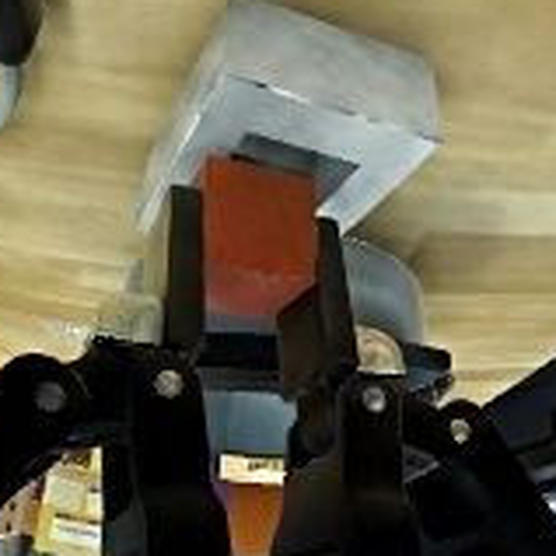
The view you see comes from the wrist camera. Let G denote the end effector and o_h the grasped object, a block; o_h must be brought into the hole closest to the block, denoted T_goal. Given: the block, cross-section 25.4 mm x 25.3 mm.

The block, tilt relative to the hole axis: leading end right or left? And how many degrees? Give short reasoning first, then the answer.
Leading end at (242, 193)
20 mm back along its center line: (239, 272)
If it were straight, that would be at (235, 270)
The difference has a component of 4.0 px right
At about 4.67 px/mm, that's 4.0 / 4.67 = 0.9 mm
Its back end leans asin(0.9 / 20) = 3° that way, so its leading end points left
Answer: left, 3°

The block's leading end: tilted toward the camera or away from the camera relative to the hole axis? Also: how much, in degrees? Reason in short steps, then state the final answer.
Leading end at (242, 193)
20 mm back along its center line: (239, 272)
If it were straight, that would be at (235, 270)
The difference has a component of 0.9 px away from the camera
At about 1.95 px/mm, that's 0.9 / 1.95 = 0.5 mm
Its back end leans asin(0.5 / 20) = 1° that way, so its leading end points toward the camera
Answer: toward, 1°

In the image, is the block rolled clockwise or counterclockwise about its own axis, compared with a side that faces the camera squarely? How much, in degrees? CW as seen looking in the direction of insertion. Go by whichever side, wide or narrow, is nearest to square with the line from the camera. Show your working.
Across its leading end, its midline runs from (190, 181) to (291, 204)
Square to the camera, that would run from (187, 191) to (296, 195)
So it's rolled about 21° clockwise
Answer: clockwise, 21°

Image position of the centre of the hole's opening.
(279, 180)

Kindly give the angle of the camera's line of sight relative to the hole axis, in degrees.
56°

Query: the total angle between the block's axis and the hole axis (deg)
3°
